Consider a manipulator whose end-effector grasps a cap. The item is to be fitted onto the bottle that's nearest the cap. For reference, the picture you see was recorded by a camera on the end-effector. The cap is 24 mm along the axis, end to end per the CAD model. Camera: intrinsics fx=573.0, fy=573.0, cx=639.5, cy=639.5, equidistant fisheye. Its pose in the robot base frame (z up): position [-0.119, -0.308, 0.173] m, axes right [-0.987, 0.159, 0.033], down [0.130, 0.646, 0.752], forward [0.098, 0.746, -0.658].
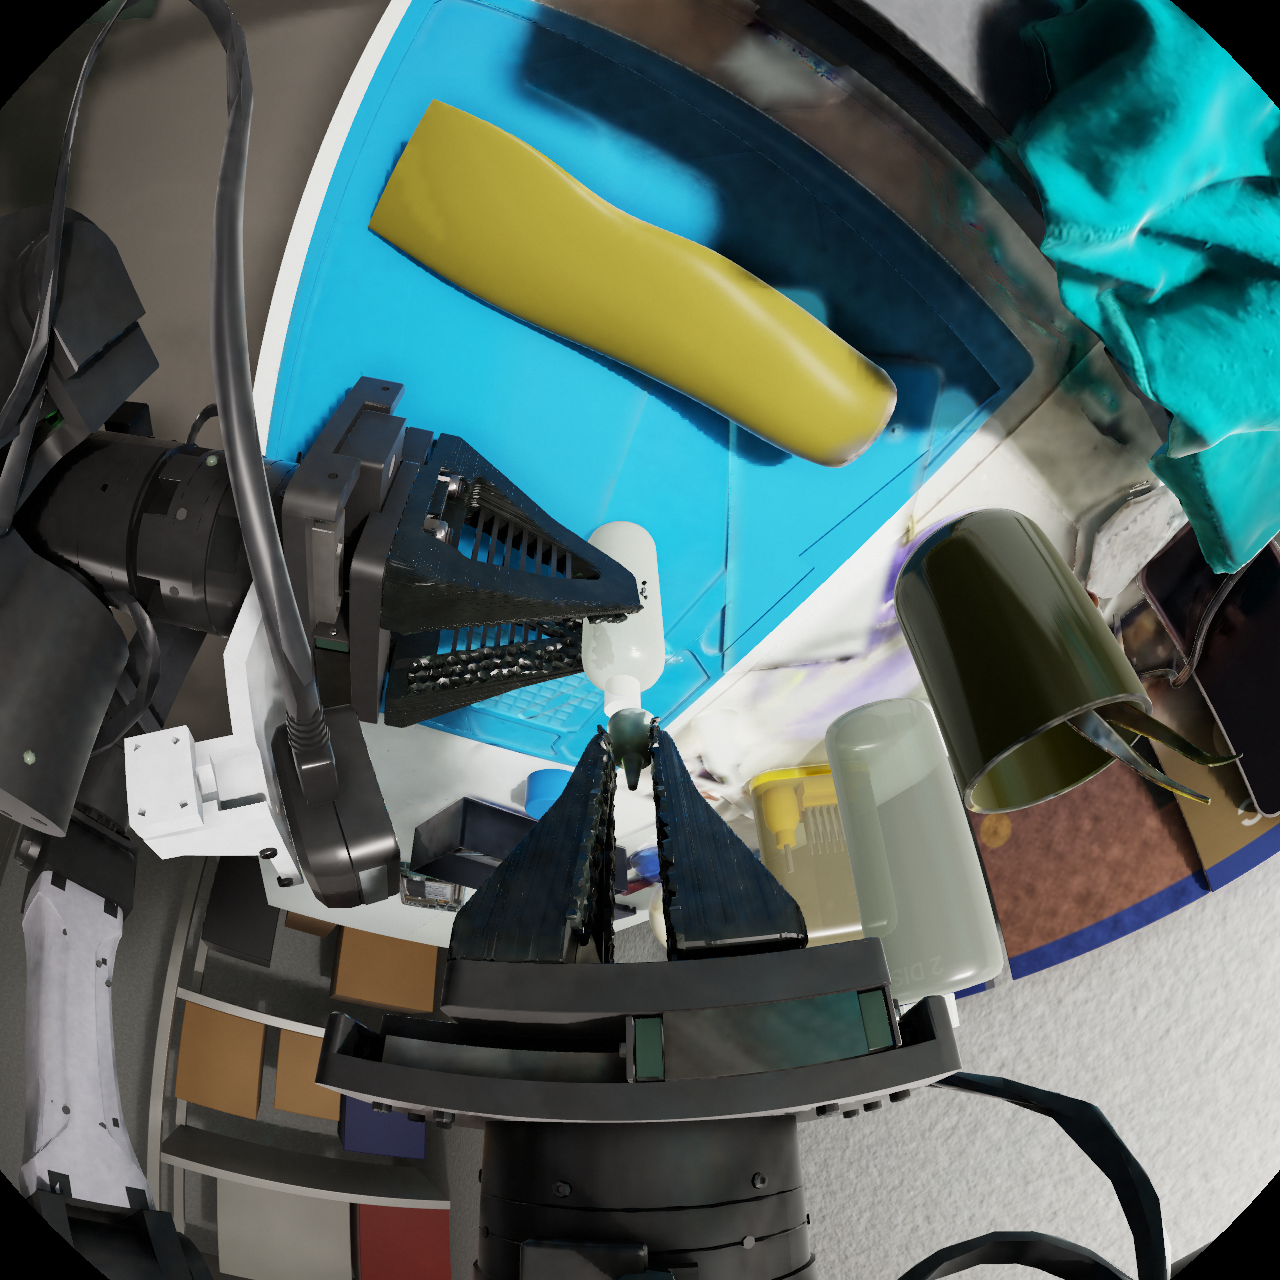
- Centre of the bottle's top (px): (622, 710)
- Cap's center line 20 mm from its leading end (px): (633, 777)
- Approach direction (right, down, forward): [-0.03, -0.75, 0.66]
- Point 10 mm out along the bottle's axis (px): (623, 739)
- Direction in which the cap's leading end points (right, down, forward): [-0.02, -0.56, 0.83]
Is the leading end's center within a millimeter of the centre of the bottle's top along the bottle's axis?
No
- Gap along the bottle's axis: 5.3 mm
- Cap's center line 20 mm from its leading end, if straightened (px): (634, 787)
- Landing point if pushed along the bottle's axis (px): (632, 711)
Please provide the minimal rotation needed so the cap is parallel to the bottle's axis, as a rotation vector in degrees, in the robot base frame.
[-14, 1, 0]
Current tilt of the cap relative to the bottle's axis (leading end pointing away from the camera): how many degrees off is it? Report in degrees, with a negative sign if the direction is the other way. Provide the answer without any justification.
14.4
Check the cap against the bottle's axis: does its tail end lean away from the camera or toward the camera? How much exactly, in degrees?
Toward, 14.4°
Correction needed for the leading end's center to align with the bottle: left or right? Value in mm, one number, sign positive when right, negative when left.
-2.8
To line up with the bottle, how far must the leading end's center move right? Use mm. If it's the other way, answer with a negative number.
-2.8
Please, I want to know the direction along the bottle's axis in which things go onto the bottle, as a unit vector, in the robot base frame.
[0.00, 0.00, -1.00]
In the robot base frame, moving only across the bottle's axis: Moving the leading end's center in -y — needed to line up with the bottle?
Yes
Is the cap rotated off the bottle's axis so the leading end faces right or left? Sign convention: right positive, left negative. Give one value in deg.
0.9
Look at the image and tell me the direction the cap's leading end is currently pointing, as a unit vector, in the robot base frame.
[0.02, 0.25, -0.97]
